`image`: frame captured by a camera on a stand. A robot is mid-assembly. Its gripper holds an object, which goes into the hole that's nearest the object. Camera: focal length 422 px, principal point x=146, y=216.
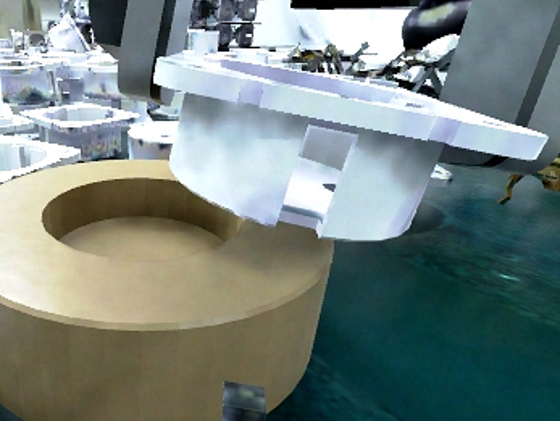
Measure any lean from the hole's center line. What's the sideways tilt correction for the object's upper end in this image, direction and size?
Left, 9°
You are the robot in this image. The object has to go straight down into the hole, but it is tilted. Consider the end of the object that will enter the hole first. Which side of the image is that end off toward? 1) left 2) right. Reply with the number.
1
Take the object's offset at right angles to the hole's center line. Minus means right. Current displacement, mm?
-27 mm
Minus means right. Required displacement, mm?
27 mm
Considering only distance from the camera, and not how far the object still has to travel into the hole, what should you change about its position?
Move it farther from the camera
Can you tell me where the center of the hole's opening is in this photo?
x=142, y=210
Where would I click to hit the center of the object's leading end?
x=281, y=186
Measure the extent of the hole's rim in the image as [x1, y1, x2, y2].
[42, 177, 242, 259]
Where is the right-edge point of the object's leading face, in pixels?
x=398, y=210
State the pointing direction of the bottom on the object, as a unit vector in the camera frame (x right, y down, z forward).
[-0.16, 0.89, 0.42]
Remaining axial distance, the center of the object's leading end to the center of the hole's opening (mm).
10 mm
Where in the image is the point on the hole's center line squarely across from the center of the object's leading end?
x=142, y=164
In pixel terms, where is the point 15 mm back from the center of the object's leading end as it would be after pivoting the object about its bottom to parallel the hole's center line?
x=294, y=101
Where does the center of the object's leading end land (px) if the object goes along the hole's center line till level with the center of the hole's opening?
x=273, y=237
